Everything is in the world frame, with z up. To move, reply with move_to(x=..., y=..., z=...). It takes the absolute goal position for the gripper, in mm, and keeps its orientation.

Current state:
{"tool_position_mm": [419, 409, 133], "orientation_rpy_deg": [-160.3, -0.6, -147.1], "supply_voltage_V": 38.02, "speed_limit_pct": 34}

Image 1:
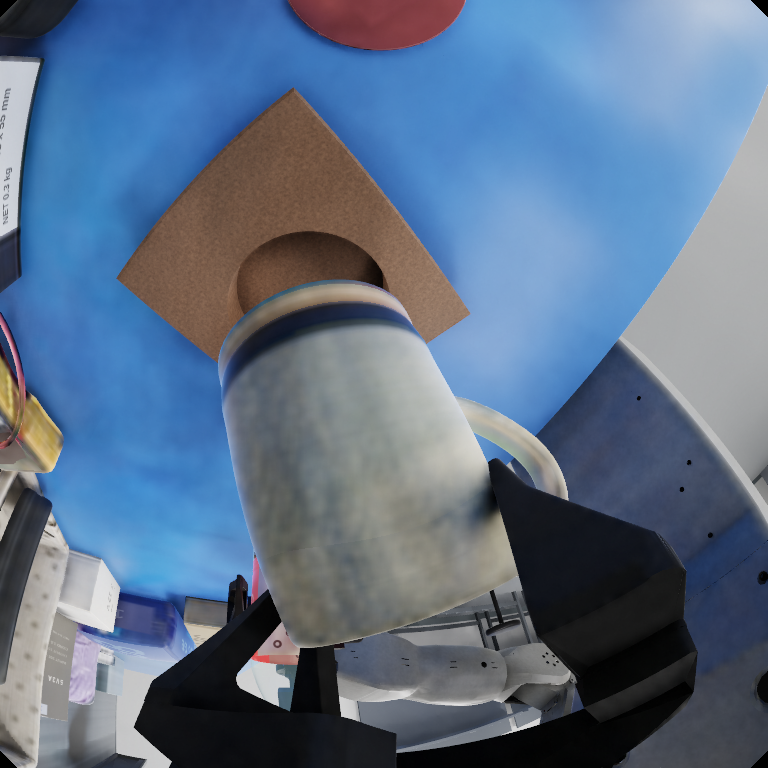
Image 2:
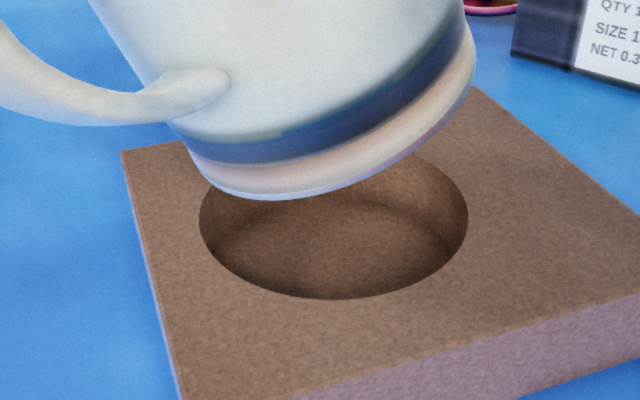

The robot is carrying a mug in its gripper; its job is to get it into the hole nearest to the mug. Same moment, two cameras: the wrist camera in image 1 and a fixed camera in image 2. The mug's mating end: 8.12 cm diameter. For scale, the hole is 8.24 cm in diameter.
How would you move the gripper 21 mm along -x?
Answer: move_to(x=398, y=409, z=133)
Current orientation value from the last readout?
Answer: [-160.3, -0.6, -147.1]
